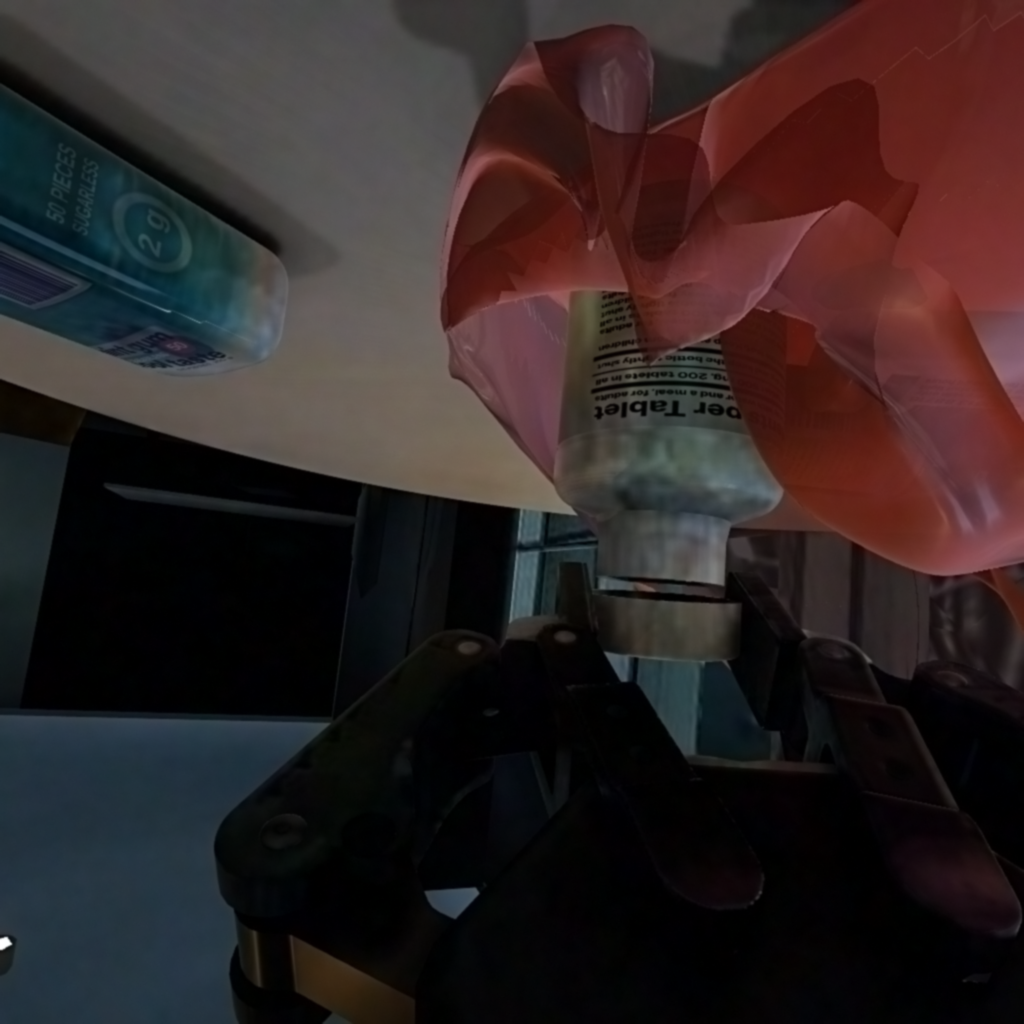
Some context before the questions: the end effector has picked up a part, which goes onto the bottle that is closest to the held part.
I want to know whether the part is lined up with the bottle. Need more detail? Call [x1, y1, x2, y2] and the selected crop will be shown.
[550, 490, 770, 710]
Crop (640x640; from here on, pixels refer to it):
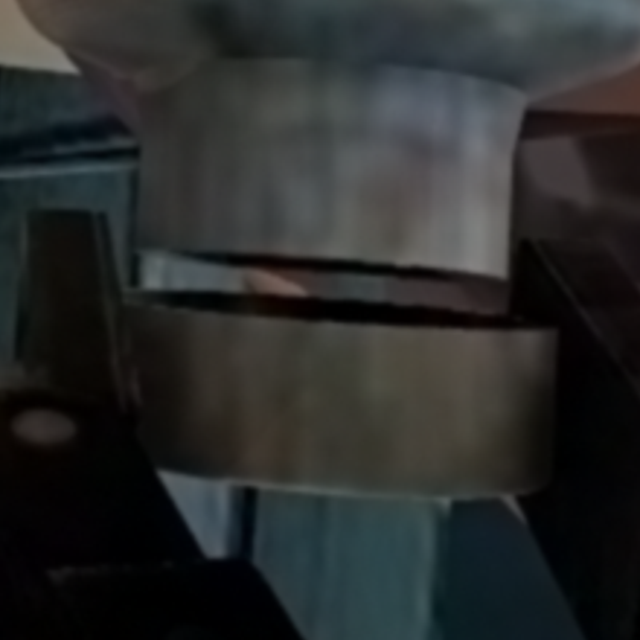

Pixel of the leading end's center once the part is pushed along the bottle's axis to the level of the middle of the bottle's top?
(318, 267)

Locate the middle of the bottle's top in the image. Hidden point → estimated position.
(316, 266)

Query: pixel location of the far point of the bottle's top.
(316, 274)

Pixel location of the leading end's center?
(315, 307)

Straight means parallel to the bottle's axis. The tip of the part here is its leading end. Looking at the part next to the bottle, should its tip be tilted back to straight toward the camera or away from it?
Its tip should be tilted back away from the camera.

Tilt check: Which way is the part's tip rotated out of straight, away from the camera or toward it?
The tip is rotated 4.7° toward the camera.

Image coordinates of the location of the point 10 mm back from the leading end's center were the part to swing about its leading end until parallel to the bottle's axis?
(309, 425)

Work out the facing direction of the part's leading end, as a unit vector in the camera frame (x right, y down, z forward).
[0.06, -1.00, 0.06]

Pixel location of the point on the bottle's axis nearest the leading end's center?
(314, 307)

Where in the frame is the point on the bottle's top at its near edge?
(317, 256)

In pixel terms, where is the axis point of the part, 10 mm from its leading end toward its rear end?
(310, 425)

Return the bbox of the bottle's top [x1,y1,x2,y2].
[136, 249, 505, 283]

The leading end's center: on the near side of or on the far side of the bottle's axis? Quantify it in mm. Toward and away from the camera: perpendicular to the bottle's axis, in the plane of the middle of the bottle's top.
Unclear from this view: somewhere between 10.0 mm to the near side and 11.0 mm to the far side. I'd look again from closer, or from another side.

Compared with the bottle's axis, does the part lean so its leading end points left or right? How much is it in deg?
0.7° left
